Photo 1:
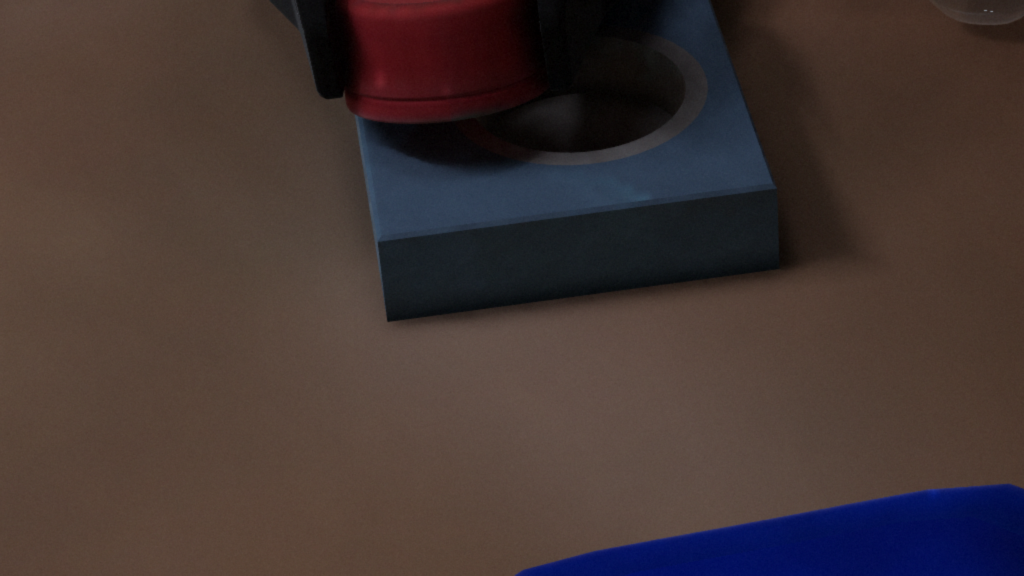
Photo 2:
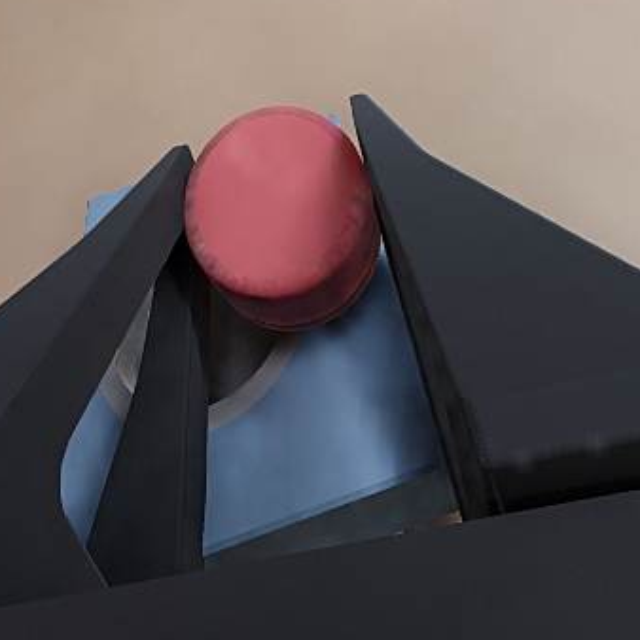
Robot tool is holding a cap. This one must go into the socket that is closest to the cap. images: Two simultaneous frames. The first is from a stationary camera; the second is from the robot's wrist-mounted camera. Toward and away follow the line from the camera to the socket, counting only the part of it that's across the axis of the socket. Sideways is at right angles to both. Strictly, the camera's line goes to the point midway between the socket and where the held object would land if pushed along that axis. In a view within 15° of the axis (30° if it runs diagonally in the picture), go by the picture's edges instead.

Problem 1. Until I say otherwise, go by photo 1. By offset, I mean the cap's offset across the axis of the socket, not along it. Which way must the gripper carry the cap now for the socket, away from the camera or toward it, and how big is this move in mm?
Away from the camera, 5.1 mm.
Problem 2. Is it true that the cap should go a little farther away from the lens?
Yes
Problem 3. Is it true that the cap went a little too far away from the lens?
No
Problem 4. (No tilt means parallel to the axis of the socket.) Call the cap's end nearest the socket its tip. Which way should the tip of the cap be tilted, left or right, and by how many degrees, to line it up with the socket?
Left, 2.1 degrees
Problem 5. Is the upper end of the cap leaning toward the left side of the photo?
Yes
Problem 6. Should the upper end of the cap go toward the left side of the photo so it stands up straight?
No
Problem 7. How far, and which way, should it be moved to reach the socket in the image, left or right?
19.7 mm right
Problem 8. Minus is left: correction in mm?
19.7 mm
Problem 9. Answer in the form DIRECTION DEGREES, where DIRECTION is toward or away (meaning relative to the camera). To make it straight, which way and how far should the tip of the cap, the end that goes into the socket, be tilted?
away 15.3
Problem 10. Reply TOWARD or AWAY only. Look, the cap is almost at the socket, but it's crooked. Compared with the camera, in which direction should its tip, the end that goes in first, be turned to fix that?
AWAY
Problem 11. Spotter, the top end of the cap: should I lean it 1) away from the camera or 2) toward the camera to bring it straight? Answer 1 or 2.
2
